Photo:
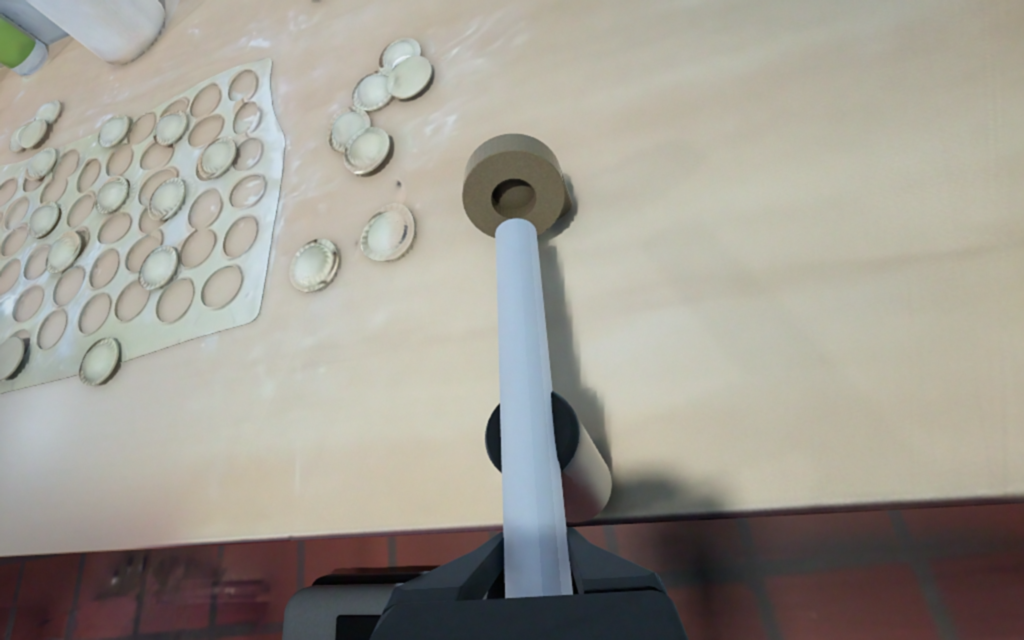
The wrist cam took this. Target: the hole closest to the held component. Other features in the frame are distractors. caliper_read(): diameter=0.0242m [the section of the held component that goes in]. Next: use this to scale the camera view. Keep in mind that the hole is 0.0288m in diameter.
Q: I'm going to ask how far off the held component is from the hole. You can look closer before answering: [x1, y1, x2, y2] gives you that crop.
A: [410, 90, 630, 310]
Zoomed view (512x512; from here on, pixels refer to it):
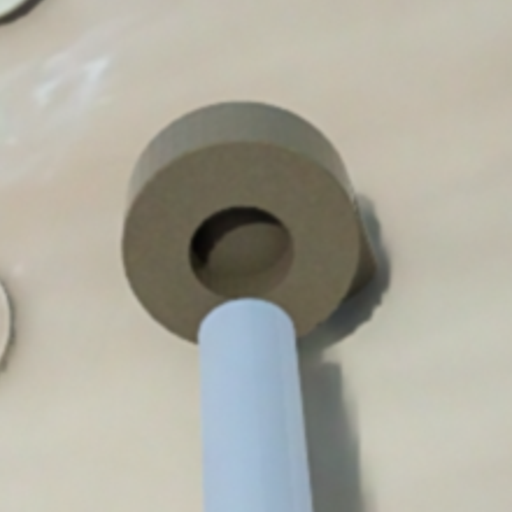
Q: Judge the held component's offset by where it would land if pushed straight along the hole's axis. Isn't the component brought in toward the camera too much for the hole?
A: No
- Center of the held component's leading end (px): [246, 334]
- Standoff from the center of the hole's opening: 33 mm
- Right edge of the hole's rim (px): [294, 251]
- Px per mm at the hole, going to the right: 3.7
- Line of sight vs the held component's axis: 44°
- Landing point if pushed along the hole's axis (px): [242, 263]
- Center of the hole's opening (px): [241, 254]
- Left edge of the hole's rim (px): [188, 257]
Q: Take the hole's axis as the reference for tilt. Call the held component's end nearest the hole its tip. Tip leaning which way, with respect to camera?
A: Toward the camera.
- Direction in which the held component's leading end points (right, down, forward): [-0.04, -0.81, 0.58]
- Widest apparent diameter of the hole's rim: 105 px
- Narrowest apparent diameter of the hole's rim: 93 px
